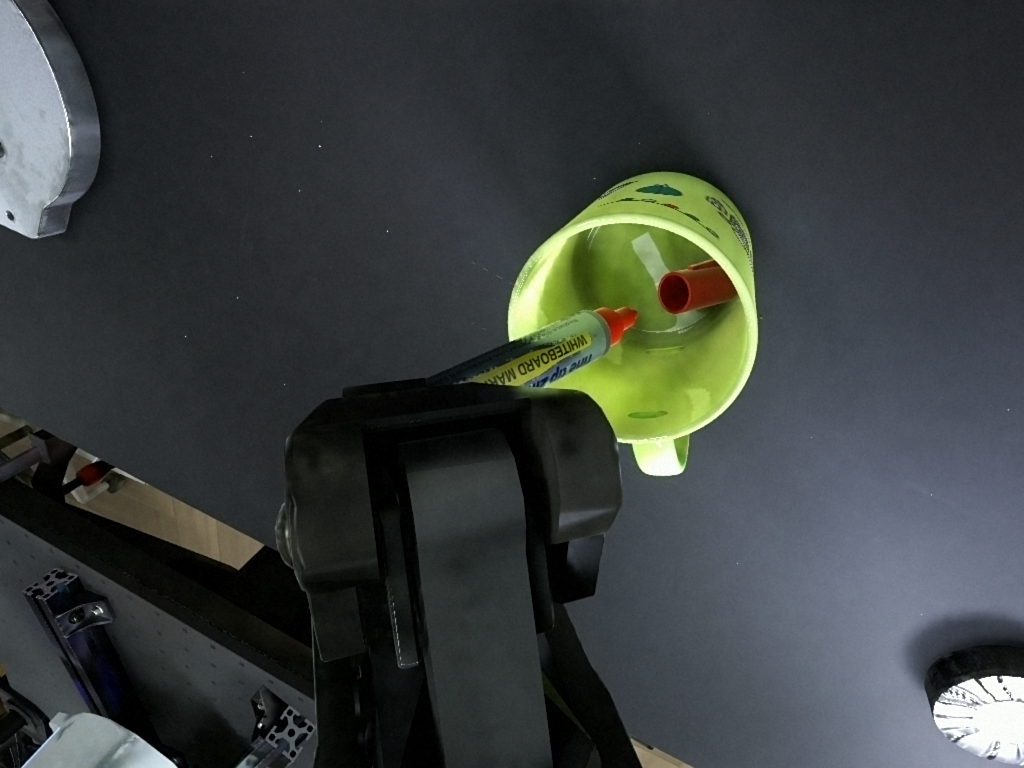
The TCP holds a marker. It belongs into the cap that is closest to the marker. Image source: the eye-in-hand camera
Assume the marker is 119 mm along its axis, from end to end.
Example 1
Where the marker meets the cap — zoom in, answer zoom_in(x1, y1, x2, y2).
zoom_in(540, 210, 770, 440)
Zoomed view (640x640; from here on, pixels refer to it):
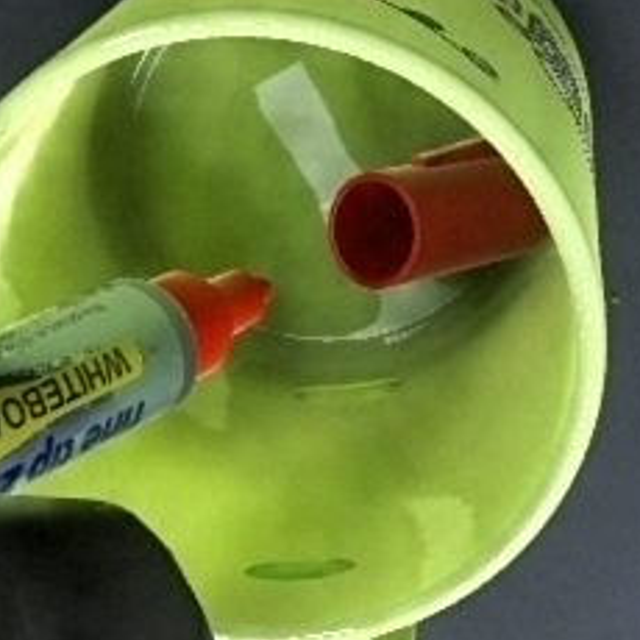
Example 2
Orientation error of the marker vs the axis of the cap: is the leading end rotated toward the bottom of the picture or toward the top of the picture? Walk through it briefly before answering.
Leading end at [269, 284]
30 mm back along its center line: [127, 352]
If it were straight, that would be at [102, 320]
The difference has a component of 35.5 px toward the bottom of the picture
At about 7.92 px/mm, that's 35.5 / 7.92 = 4.5 mm
Its back end leans asin(4.5 / 30) = 9° that way, so its leading end points toward the top of the picture
Answer: Up
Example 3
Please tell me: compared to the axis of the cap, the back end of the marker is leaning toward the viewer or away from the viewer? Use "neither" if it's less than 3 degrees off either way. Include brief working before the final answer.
If it were straight, the marker would be seen about 45° from end-on
It's seen about 40° from end-on
Its back end leans 45 - 40 = 5° toward the viewer, so its leading end points away from the viewer
Answer: Toward
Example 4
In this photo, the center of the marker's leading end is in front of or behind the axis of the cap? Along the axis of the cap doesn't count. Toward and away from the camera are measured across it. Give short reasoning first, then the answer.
Leading end at [269, 284], cap at [372, 231]
Gap along the axis ≈ 30.5 mm
Pushed straight in, it lands at [416, 251]
Its miss has a component of 39.4 px toward the viewer
Scale that way ≈ 5.36 px/mm
Offset = 39.4 / 5.36 = 7.4 mm
Answer: In front
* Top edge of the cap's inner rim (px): [363, 181]
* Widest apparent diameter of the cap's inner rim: 100 px
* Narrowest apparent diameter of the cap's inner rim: 78 px
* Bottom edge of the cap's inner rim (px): [381, 281]
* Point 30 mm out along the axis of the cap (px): [228, 261]
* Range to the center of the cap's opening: 25.1 cm
